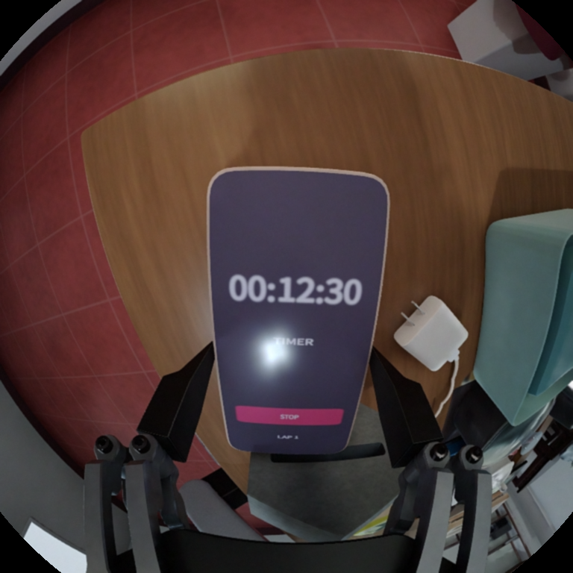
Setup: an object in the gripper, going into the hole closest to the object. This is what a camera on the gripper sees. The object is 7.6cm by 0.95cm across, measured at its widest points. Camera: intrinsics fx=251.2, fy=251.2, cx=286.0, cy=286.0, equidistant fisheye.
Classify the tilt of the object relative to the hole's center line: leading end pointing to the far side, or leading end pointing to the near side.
Near side
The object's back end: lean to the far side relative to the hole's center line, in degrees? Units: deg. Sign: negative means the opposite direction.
3
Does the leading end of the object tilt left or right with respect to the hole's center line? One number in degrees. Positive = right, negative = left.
1
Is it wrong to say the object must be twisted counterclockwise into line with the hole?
No
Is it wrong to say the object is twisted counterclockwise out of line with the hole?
Yes
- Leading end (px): [287, 450]
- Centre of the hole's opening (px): [330, 454]
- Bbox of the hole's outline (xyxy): [270, 441, 386, 462]
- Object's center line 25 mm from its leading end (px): [288, 426]
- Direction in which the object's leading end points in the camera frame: [-0.03, 0.96, 0.28]
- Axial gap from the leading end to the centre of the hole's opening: 3 mm
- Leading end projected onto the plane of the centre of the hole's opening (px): [287, 452]
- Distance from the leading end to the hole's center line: 28 mm
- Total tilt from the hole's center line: 3 deg
